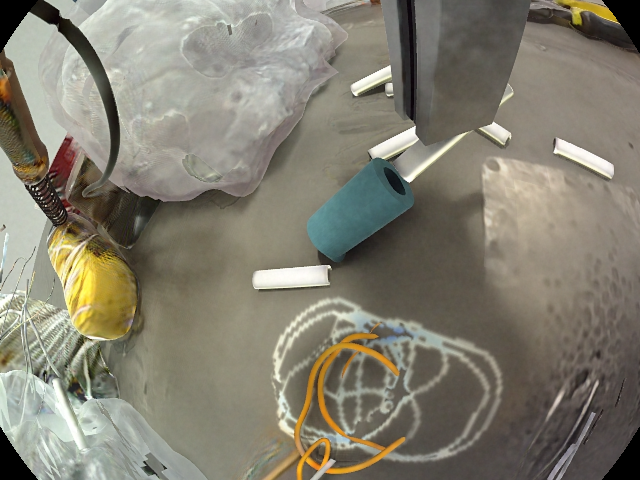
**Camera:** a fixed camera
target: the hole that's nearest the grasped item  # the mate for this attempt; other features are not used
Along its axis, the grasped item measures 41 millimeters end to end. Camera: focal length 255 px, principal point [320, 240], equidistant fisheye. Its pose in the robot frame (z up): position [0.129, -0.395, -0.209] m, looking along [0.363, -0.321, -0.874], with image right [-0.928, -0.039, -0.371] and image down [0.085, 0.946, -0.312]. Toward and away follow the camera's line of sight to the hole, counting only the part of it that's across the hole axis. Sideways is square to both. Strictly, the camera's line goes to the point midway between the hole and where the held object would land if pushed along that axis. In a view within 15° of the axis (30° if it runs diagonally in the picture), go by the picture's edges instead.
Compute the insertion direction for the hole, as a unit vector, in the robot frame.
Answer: [0.82, 0.25, -0.52]
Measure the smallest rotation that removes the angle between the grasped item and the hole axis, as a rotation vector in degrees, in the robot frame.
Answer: [-4, 5, -5]
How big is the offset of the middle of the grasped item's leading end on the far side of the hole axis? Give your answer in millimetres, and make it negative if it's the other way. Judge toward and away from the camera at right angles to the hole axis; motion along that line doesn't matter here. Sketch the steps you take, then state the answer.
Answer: Leading end at [400, 172], hole at [394, 180]
Gap along the axis ≈ 3.5 mm
Pushed straight in, it lands at [391, 179]
Its miss has a component of 1.5 px towards the camera
Scale that way ≈ 1.17 px/mm
Offset = 1.5 / 1.17 = 1.3 mm
=> -1.3
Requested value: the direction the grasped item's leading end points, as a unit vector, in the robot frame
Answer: [0.84, 0.35, -0.42]
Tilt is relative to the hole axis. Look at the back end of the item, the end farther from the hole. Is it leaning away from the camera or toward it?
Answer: Away
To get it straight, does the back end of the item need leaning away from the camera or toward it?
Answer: Toward the camera
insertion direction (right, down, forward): [-0.58, 0.47, 0.67]
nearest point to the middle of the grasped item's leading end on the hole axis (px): [403, 174]
